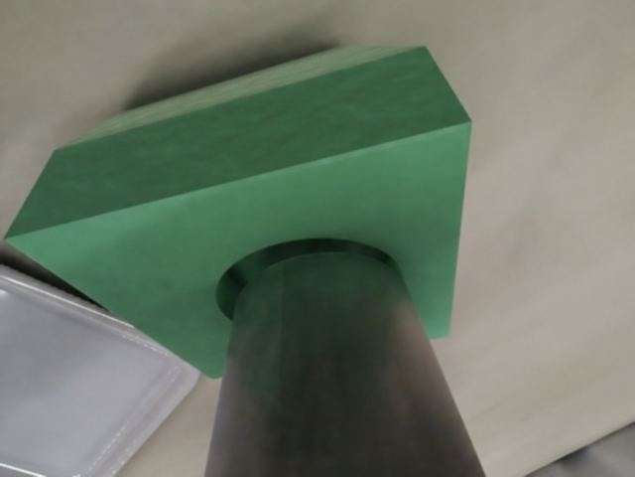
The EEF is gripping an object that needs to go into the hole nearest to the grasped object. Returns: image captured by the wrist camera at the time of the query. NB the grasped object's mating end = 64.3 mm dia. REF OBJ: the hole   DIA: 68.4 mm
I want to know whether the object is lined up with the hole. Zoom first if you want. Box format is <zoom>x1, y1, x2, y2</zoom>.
<zoom>120, 87, 510, 477</zoom>
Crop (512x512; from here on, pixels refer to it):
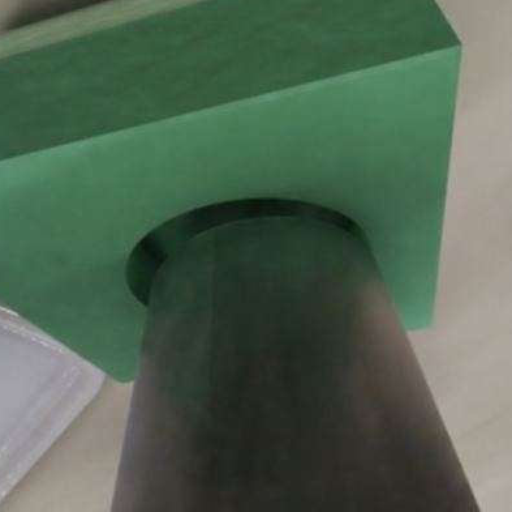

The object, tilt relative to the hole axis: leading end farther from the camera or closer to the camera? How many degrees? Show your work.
If it were straight, the object would be seen about 61° from end-on
It's seen about 58° from end-on
Its back end leans 61 - 58 = 3° closer to the camera, so its leading end points farther from the camera
So: 3° farther

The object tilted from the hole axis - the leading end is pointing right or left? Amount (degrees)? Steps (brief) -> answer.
Leading end at (265, 284)
30 mm back along its center line: (277, 392)
If it were straight, that would be at (278, 395)
The difference has a component of 0.7 px left
At about 4.22 px/mm, that's 0.7 / 4.22 = 0.2 mm
Its back end leans asin(0.2 / 30) = 0° that way
So: 0°

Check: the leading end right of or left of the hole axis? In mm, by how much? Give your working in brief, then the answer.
Leading end at (265, 284), hole at (251, 275)
Gap along the axis ≈ 3.1 mm
Pushed straight in, it lands at (264, 274)
Its miss has a component of 13.3 px right
Scale that way ≈ 3.56 px/mm
Offset = 13.3 / 3.56 = 3.7 mm
So: 3.7 mm right
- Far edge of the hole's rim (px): (257, 327)
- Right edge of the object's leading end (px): (372, 273)
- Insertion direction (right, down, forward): [-0.09, -0.77, 0.63]
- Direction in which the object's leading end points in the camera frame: [-0.08, -0.73, 0.68]
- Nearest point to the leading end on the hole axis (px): (252, 285)
